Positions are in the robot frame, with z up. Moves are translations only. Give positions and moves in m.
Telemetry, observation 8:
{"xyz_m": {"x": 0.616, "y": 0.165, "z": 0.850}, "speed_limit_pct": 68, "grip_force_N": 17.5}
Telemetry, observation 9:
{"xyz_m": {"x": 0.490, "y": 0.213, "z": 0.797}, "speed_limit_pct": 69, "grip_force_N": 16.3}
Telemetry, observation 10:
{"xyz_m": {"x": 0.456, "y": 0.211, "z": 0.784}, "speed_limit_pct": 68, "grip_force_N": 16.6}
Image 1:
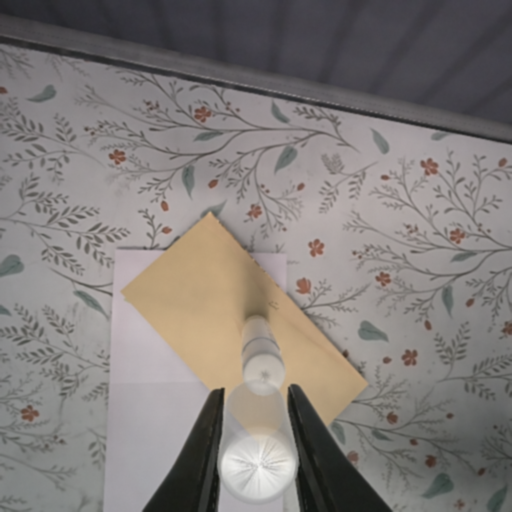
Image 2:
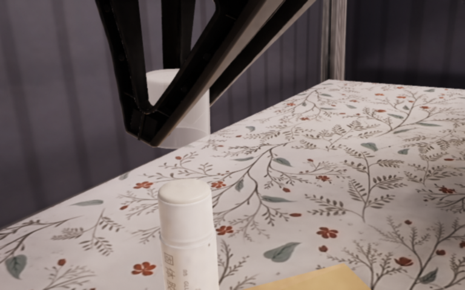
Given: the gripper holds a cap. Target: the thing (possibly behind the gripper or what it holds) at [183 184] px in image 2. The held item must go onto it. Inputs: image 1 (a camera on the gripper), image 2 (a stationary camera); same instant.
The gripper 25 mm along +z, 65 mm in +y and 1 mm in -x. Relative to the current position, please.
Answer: {"x": -0.001, "y": 0.065, "z": 0.025}
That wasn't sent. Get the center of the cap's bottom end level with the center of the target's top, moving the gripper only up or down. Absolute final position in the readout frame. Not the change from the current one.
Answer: {"x": 0.456, "y": 0.211, "z": 0.760}
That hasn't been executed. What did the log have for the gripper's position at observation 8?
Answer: {"x": 0.616, "y": 0.165, "z": 0.850}
